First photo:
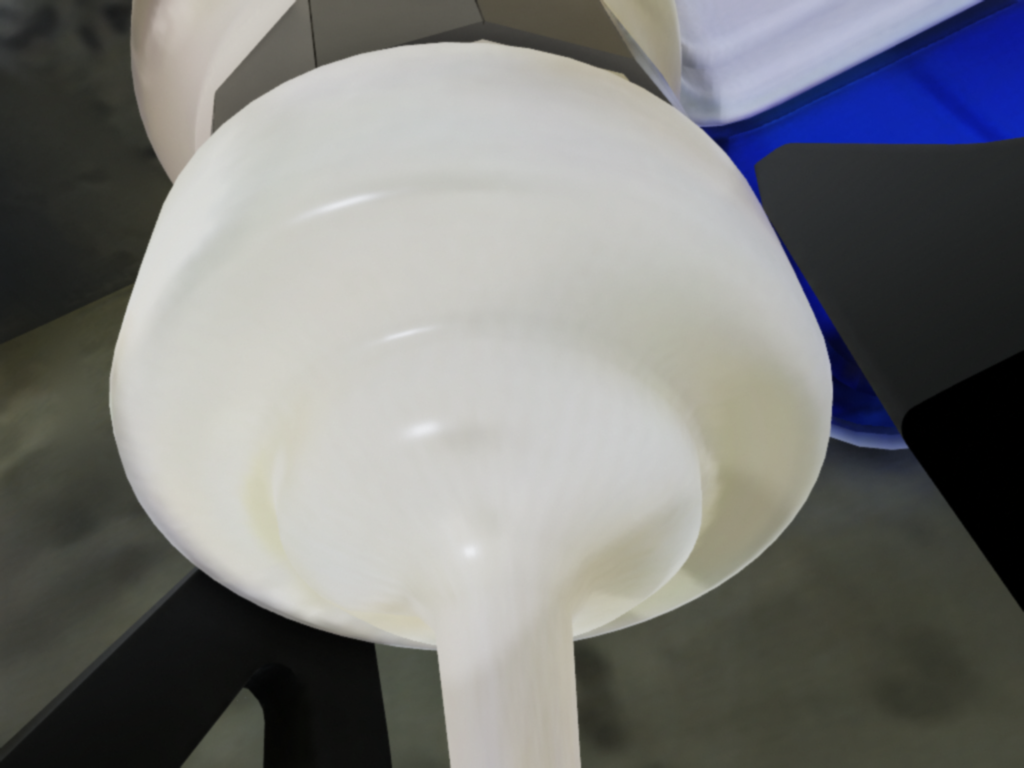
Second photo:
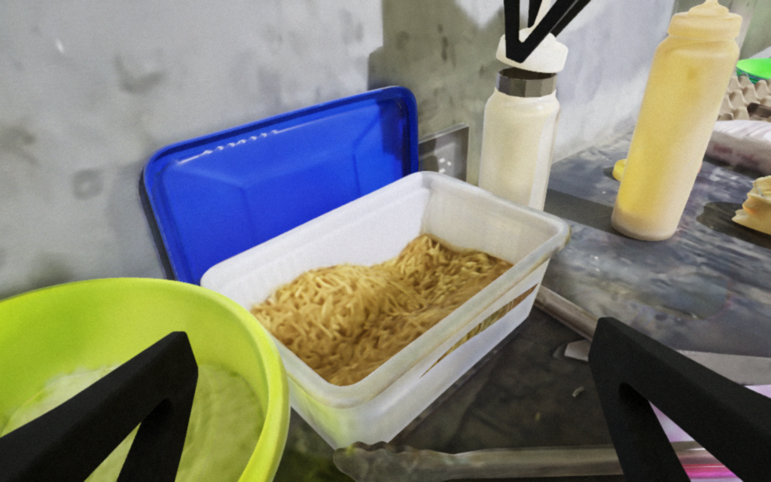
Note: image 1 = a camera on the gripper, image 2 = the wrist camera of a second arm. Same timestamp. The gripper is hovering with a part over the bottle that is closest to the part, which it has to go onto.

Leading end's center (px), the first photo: (479, 337)
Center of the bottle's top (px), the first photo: (470, 276)
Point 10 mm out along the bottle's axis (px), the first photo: (490, 350)
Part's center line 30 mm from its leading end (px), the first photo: (506, 634)
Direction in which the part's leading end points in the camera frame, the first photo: [-0.09, -0.69, 0.72]
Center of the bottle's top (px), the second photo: (526, 72)
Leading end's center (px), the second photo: (528, 62)
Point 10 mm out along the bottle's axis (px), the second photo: (528, 60)
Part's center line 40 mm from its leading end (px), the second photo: (543, 11)
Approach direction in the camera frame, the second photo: [0.03, 0.84, 0.54]
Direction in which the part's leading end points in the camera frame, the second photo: [-0.12, 0.81, 0.58]
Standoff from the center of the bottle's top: 8.3 mm
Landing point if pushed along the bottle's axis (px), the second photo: (527, 72)
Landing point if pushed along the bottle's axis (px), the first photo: (463, 277)
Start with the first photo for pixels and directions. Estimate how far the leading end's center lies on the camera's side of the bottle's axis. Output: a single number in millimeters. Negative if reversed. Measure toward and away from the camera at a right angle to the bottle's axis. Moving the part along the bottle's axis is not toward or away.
0.1
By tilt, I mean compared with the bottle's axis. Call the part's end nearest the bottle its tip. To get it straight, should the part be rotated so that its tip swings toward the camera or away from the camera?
Toward the camera
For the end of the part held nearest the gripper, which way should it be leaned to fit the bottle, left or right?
right
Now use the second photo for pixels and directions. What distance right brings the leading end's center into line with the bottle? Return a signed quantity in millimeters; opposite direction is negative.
-0.6
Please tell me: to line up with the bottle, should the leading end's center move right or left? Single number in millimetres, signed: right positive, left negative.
-0.6
